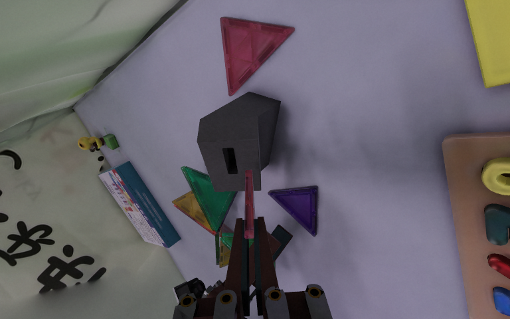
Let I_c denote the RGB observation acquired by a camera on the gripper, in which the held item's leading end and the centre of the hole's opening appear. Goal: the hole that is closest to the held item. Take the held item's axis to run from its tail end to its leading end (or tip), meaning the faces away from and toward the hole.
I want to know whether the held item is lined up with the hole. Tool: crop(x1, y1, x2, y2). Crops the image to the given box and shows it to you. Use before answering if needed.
crop(170, 100, 320, 250)
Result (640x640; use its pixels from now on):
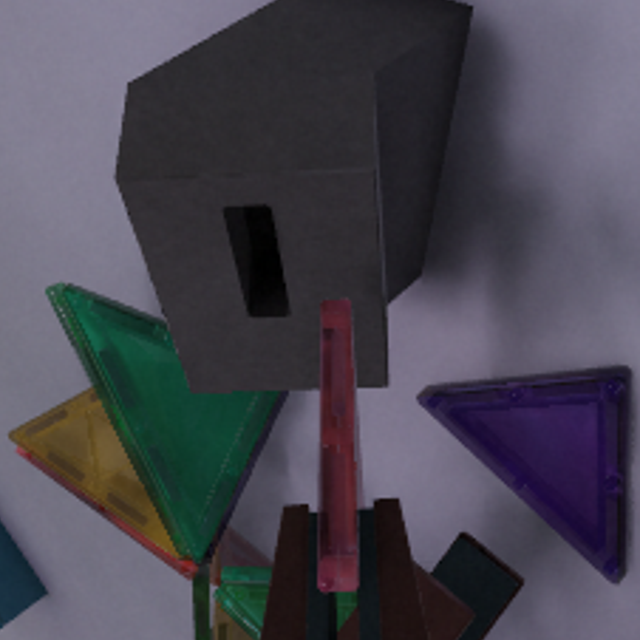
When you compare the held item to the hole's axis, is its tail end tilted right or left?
right
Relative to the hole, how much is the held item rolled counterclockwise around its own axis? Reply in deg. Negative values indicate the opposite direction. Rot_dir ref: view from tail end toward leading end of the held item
-1
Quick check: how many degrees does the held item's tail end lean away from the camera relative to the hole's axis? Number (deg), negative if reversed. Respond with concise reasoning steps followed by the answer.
If it were straight, the held item would be seen about 58° from end-on
It's seen about 79° from end-on
Its tail end leans 79 - 58 = 21° away from the camera, so its leading end points towards the camera
So: 21
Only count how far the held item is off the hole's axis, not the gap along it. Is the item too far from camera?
No
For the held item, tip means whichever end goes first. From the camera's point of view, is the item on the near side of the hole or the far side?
The near side.
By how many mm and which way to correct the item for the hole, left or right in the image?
15.5 mm left
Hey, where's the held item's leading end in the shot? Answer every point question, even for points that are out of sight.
[335, 299]
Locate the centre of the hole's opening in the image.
[258, 265]
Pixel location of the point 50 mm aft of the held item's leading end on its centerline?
[348, 561]
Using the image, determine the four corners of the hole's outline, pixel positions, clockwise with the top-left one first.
[221, 206], [270, 204], [291, 316], [248, 318]
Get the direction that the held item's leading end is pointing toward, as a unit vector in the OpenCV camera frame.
[-0.05, -0.97, 0.22]
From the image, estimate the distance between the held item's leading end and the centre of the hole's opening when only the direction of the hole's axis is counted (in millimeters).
9.8 mm
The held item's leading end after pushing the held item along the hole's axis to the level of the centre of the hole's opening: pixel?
[335, 258]
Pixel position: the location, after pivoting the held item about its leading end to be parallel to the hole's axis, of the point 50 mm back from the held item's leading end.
[334, 544]
